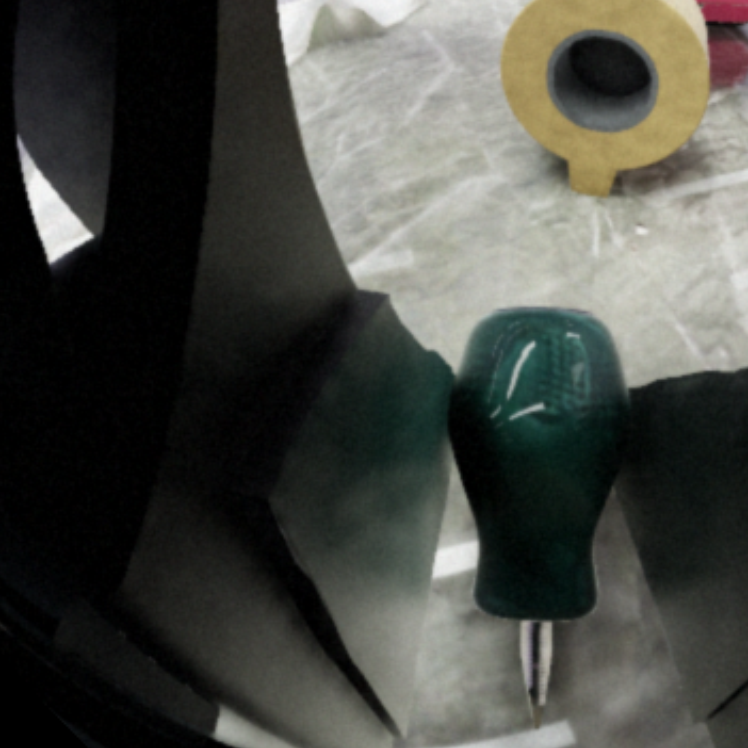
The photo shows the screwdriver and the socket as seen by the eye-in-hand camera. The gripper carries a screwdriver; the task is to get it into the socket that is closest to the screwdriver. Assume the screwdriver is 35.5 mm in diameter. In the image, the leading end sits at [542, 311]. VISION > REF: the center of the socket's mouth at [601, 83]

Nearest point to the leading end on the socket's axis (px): [509, 302]
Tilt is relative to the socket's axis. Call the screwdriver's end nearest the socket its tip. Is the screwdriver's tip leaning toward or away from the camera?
It's leaning toward the camera.
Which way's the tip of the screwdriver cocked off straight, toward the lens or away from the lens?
Toward
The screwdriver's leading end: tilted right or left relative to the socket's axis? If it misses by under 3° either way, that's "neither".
Left
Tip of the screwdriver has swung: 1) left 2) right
1
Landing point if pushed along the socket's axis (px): [619, 87]
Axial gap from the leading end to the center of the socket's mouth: 102 mm
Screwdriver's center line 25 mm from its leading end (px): [539, 436]
